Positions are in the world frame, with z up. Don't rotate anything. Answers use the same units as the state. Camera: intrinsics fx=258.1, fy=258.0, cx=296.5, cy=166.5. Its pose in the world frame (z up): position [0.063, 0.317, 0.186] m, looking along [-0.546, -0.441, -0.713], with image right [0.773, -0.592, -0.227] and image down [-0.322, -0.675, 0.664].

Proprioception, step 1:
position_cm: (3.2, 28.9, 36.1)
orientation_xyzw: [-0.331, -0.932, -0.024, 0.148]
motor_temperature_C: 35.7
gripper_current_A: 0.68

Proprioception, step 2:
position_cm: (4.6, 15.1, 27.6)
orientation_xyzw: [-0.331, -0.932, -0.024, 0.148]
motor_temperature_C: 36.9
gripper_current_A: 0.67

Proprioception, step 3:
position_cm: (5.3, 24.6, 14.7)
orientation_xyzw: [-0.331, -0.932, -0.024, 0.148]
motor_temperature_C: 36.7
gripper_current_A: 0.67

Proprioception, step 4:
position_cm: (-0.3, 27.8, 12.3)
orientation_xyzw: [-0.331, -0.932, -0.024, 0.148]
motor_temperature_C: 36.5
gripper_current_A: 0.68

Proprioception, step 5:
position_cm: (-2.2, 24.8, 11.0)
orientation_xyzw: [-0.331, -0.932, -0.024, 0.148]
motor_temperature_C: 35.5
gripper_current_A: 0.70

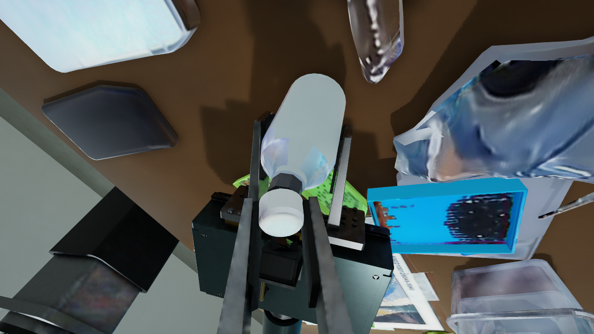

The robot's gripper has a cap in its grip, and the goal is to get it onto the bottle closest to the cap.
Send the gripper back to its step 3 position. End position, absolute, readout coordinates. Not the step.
(5.3, 24.6, 14.7)
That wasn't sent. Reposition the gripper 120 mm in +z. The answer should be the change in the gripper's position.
(0.0, 0.0, 12.0)
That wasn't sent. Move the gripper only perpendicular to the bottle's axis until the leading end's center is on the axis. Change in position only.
(0.1, 0.1, 0.0)
